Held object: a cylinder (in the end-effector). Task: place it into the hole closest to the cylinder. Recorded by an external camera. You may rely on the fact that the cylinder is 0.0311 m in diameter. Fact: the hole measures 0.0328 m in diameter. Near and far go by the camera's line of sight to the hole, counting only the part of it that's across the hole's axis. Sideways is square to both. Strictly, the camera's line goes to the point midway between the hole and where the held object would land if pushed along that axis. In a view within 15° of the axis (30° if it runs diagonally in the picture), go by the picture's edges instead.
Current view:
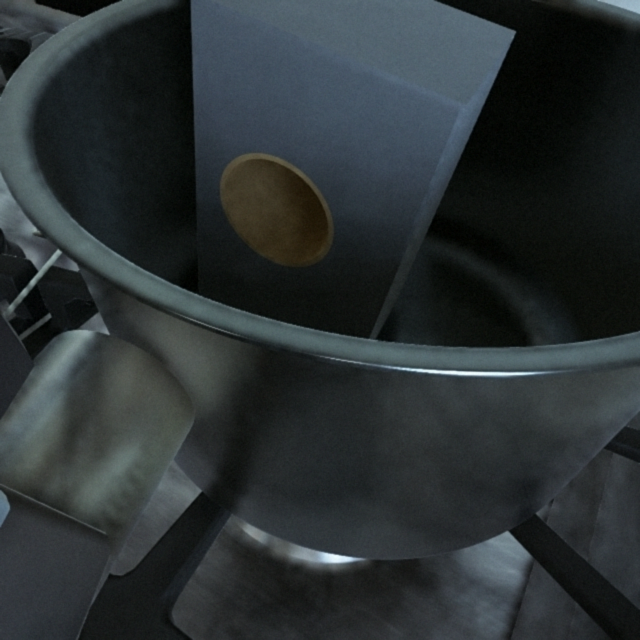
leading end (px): [121, 388]
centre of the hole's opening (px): [274, 214]
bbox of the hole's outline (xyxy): [224, 158, 328, 262]
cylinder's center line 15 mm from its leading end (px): [75, 452]
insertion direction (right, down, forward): [0.44, -0.66, 0.61]
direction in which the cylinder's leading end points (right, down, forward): [0.27, -0.65, 0.71]
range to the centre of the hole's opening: 14.4 cm

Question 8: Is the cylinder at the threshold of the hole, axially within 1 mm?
no
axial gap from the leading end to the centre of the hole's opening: 64.5 mm
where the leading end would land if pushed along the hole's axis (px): [282, 214]
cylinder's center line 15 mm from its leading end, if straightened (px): [64, 450]

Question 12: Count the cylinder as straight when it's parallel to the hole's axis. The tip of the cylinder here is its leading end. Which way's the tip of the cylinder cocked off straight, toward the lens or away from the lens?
Away

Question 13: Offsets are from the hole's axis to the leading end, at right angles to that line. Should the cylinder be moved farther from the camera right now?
Yes

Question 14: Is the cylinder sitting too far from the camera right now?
No

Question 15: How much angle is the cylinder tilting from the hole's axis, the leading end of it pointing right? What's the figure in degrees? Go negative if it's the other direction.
-6

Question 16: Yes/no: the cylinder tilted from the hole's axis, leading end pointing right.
no

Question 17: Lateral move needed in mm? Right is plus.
-1.4 mm

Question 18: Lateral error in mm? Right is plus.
1.4 mm
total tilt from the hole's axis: 12°
